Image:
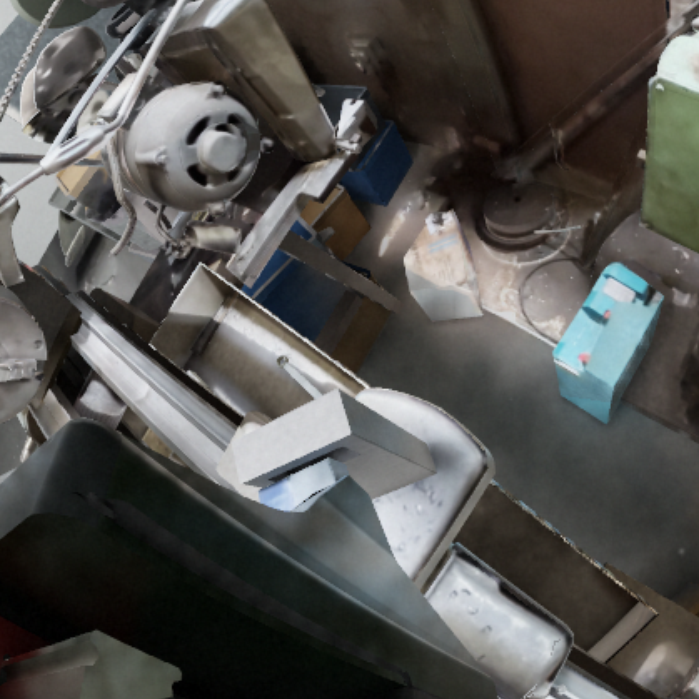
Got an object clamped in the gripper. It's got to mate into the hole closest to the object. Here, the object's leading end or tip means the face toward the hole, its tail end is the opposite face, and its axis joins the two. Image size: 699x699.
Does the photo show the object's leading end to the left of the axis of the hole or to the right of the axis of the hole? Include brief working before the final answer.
Leading end at (301, 477), hole at (314, 467)
Gap along the axis ≈ 2.8 mm
Pushed straight in, it lands at (299, 469)
Its miss has a component of 15.1 px left
Scale that way ≈ 2.96 px/mm
Offset = 15.1 / 2.96 = 5.1 mm
Answer: Left
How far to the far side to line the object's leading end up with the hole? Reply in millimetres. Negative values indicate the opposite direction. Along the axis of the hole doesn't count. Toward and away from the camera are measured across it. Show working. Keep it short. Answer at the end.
Leading end at (301, 477), hole at (314, 467)
Gap along the axis ≈ 2.8 mm
Pushed straight in, it lands at (299, 469)
Its miss has a component of 1.2 px to the near side
Scale that way ≈ 0.91 px/mm
Offset = 1.2 / 0.91 = 1.3 mm
Answer: 1.3
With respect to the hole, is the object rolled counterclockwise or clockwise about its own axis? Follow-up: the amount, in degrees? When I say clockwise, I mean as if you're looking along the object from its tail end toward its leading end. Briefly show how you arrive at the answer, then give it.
Across its leading end, its midline runs from (267, 492) to (338, 461)
Matched to the hole, that would run from (268, 492) to (337, 460)
So it's rolled about 2° clockwise
Answer: 2° clockwise
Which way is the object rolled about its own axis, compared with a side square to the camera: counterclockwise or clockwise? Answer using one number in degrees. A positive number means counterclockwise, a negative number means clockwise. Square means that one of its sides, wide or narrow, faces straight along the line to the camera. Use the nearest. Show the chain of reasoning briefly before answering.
Across its leading end, its midline runs from (267, 492) to (338, 461)
Square to the camera, that would run from (260, 488) to (342, 466)
So it's rolled about 27° counterclockwise
Answer: 27
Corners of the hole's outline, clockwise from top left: (266, 479), (342, 446), (362, 454), (290, 485)
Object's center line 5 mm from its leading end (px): (305, 491)
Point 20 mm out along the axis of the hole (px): (329, 523)
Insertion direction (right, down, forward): [-0.27, -0.88, 0.39]
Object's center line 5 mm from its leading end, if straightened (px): (305, 491)
